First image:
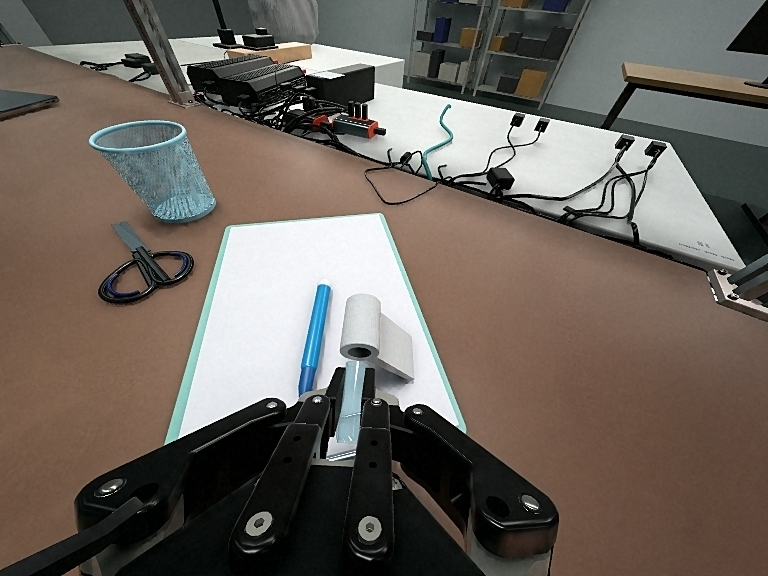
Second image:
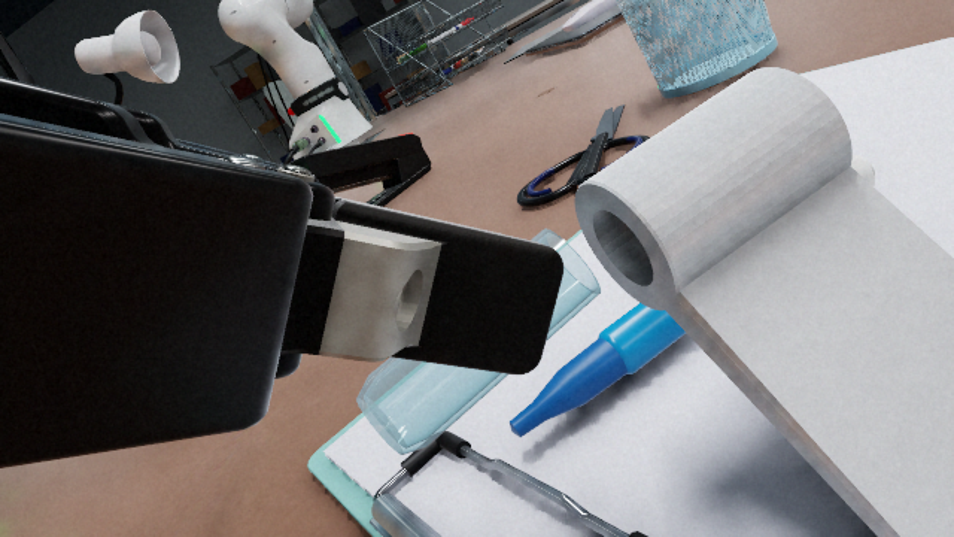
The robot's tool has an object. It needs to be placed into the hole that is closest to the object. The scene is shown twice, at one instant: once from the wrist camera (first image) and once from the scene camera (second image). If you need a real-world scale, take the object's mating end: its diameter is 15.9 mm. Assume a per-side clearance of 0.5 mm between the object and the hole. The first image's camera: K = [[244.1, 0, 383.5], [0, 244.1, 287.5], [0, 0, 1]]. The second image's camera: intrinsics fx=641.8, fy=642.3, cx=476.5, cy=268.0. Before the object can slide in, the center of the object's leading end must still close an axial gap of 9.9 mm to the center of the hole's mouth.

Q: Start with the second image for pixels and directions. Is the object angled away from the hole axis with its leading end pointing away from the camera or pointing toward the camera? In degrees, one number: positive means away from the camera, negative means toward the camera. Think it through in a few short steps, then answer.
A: If it were straight, the object would be seen about 72° from end-on
It's seen about 77° from end-on
Its tail end leans 77 - 72 = 5° away from the camera, so its leading end points toward the camera
Final answer: -5
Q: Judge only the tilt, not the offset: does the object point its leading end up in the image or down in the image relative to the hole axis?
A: Up
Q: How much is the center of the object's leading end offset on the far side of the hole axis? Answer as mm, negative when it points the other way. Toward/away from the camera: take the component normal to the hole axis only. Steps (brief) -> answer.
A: The second image: leading end at [571, 261], hole at [621, 248]
The first image: leading end at [357, 364], hole at [359, 352]
Let g be the gap along the axis, d the offset away from the second image's camera, and s the offset downward in the second image
s ≈ -3.3 mm
In the second image it looks 8.7 mm out along the axis: 0.92 g + 0.38 d + 0.01 s = 8.7
In the first image it looks -0.7 mm across the axis (right is positive): -0.89 d + 0.46 s = -0.7
Solving: g = 9.9 mm, d = -0.9 mm
Final answer: -0.9
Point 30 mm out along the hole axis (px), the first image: [355, 397]
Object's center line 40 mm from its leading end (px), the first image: [349, 433]
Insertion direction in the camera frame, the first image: [0.01, -0.77, 0.64]
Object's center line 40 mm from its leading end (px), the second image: [402, 407]
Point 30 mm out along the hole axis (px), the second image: [491, 339]
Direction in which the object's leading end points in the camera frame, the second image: [0.76, -0.64, 0.11]
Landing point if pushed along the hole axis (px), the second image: [613, 233]
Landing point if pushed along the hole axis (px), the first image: [358, 350]
